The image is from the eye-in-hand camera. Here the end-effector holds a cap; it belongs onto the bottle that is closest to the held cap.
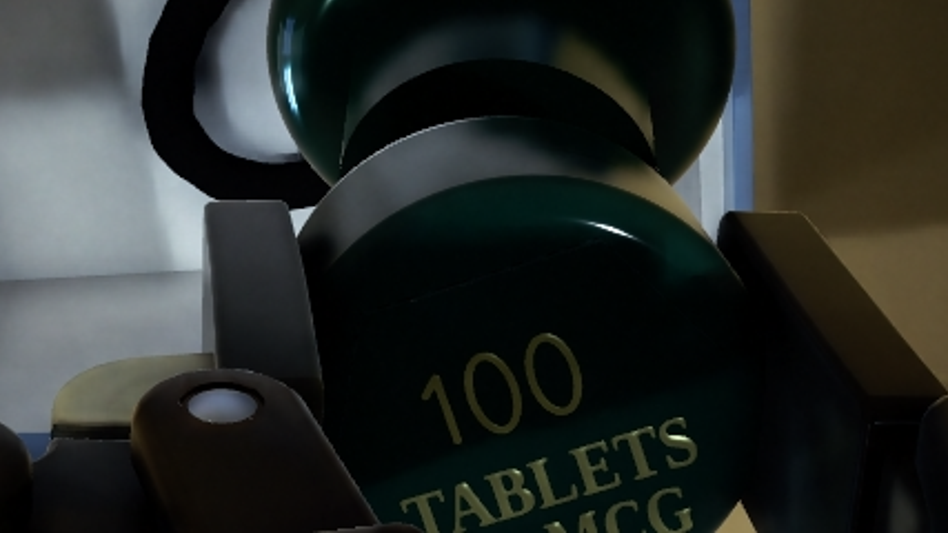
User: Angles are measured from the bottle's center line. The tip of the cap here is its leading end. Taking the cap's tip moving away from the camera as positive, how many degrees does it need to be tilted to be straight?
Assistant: -14°
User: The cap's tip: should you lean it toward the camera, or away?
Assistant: toward
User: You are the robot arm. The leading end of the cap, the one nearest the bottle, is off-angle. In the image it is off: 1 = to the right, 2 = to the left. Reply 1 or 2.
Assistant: 2
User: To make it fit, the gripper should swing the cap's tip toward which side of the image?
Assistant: Right
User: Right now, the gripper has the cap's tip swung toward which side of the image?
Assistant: Left
